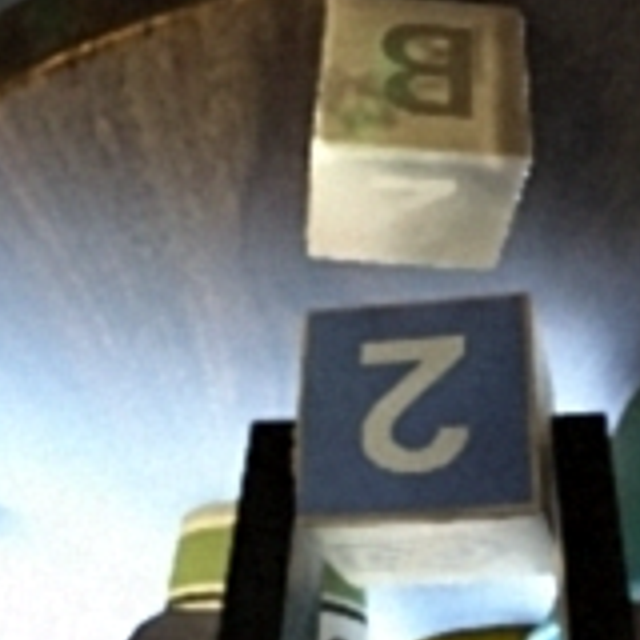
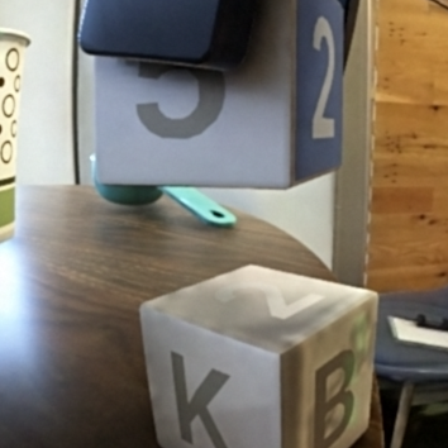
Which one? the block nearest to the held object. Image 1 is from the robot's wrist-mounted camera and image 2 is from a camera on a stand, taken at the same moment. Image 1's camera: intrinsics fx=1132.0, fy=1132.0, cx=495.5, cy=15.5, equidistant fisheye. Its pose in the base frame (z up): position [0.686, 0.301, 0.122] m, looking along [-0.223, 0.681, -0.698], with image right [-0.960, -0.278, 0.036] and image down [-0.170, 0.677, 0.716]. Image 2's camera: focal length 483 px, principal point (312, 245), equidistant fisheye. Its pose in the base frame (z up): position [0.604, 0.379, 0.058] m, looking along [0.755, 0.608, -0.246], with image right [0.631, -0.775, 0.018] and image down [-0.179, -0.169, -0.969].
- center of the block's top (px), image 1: (411, 213)
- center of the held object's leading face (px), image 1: (435, 349)
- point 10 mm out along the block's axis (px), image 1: (411, 272)
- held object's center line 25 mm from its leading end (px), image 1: (437, 523)
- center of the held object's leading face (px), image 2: (229, 176)
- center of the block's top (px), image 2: (261, 297)
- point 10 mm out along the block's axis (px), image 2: (261, 238)
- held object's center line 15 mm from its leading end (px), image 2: (228, 79)
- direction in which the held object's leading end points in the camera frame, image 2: [-0.01, 0.97, 0.24]
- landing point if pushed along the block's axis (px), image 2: (232, 299)
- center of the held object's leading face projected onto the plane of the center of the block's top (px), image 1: (434, 227)
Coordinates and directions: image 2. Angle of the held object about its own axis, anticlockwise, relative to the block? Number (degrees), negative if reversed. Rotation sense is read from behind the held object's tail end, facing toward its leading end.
18
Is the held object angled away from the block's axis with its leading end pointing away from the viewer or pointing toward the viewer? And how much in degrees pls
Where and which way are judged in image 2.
0°
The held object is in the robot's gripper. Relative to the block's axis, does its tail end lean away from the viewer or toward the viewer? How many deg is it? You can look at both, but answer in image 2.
0°
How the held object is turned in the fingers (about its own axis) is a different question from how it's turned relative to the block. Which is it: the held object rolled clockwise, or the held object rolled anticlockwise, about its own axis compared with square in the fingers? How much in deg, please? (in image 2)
anticlockwise, 6°
